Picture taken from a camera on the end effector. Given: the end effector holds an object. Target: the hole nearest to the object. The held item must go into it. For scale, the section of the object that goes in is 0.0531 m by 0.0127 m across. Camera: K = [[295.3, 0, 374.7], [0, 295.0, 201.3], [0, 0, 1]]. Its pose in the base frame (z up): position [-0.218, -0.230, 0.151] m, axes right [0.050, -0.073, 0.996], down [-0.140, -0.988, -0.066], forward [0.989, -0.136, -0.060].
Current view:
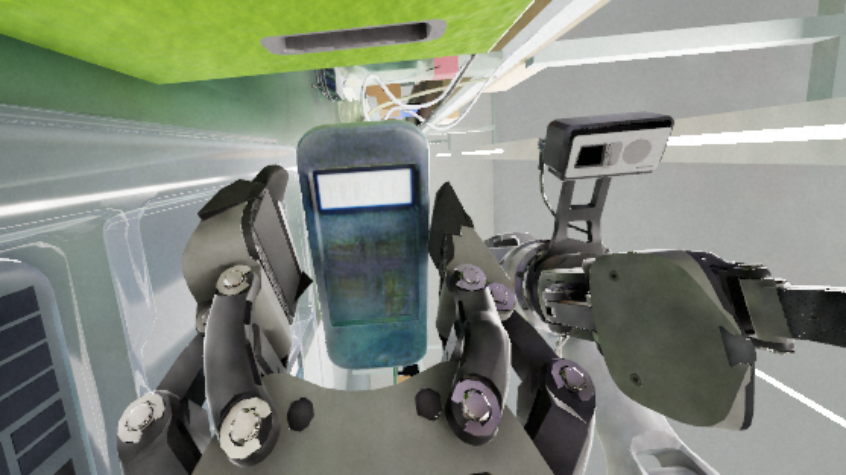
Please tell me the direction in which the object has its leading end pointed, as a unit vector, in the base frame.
[-0.24, 0.97, 0.02]
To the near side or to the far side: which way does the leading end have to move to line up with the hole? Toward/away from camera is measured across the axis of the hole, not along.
near side
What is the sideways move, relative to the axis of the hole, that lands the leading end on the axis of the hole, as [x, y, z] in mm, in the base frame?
[-3.1, 0.0, 0.2]
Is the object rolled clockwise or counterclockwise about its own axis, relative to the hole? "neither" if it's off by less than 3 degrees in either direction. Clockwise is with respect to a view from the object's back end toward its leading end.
clockwise
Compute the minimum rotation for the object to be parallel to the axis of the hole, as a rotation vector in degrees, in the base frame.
[-1, 0, -14]
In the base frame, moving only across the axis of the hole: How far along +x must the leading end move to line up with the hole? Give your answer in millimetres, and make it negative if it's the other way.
-3.1
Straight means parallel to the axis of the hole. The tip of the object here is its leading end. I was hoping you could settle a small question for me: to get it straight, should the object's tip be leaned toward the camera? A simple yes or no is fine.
No
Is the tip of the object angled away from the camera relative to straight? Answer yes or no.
no
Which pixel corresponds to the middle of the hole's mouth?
(353, 39)
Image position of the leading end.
(360, 122)
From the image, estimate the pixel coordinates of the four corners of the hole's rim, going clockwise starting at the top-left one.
(270, 38), (433, 21), (428, 39), (286, 54)
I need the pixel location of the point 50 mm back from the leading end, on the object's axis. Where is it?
(369, 236)
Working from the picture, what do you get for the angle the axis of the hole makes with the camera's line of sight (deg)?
69 degrees
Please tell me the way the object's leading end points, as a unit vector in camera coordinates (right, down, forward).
[-0.06, -0.93, -0.37]
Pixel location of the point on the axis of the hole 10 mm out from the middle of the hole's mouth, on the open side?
(355, 68)
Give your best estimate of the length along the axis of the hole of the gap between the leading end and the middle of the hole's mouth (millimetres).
29.1 mm
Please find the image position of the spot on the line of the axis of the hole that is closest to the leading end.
(359, 121)
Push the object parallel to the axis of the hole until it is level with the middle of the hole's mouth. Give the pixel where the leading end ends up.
(353, 42)
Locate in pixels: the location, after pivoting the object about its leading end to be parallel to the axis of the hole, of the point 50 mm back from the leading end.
(370, 247)
